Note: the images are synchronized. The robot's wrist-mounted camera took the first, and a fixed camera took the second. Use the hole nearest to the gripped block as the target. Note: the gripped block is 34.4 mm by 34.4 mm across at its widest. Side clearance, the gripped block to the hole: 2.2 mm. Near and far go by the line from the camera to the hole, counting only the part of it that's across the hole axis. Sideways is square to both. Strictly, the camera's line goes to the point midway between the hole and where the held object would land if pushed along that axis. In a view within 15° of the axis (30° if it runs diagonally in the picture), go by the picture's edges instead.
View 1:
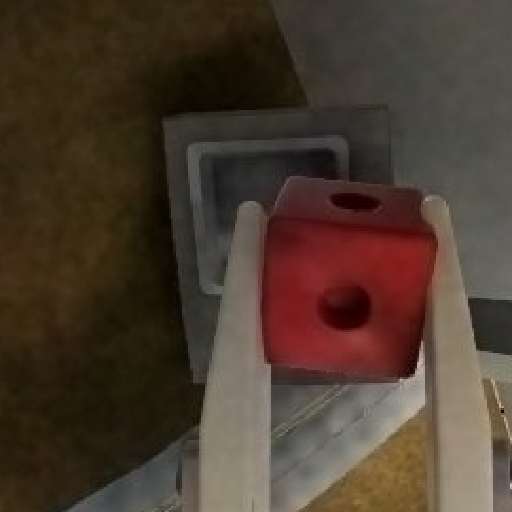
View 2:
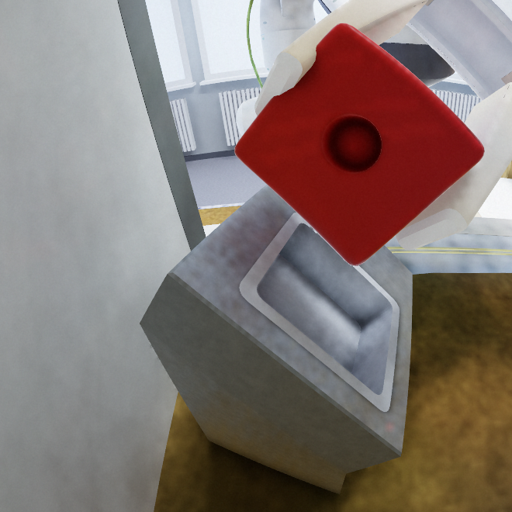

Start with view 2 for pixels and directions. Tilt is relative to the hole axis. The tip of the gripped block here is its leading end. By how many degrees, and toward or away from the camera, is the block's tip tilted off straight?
5 degrees, toward the camera.

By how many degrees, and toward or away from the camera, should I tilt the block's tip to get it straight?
5 degrees, away from the camera.

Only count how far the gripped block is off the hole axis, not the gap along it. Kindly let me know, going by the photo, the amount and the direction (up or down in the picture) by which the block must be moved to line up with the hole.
Down, 22 mm
